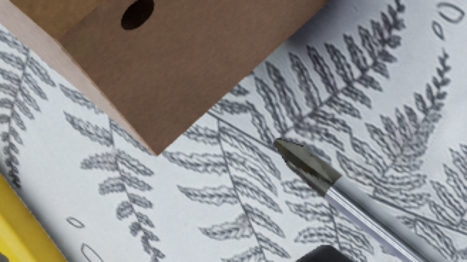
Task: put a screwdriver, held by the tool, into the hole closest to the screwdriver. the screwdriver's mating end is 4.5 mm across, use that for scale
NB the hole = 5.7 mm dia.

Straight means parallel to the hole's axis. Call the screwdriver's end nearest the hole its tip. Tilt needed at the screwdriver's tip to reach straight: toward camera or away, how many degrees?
Away, 3°

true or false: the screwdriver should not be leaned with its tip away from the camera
false

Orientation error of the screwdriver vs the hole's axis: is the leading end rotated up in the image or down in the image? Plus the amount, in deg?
Down, 3°

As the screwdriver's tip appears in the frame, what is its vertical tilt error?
Tip tilted down

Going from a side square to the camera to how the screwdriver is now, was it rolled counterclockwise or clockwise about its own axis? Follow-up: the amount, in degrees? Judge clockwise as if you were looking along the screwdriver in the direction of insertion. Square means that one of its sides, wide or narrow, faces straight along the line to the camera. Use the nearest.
Clockwise, 10°

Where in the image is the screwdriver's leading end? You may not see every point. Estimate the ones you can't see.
(275, 140)

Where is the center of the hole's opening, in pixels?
(137, 14)

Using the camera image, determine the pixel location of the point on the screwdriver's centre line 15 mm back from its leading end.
(363, 211)

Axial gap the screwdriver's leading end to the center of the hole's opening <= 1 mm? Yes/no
No

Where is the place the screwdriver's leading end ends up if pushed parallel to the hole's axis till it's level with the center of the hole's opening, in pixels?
(137, 17)
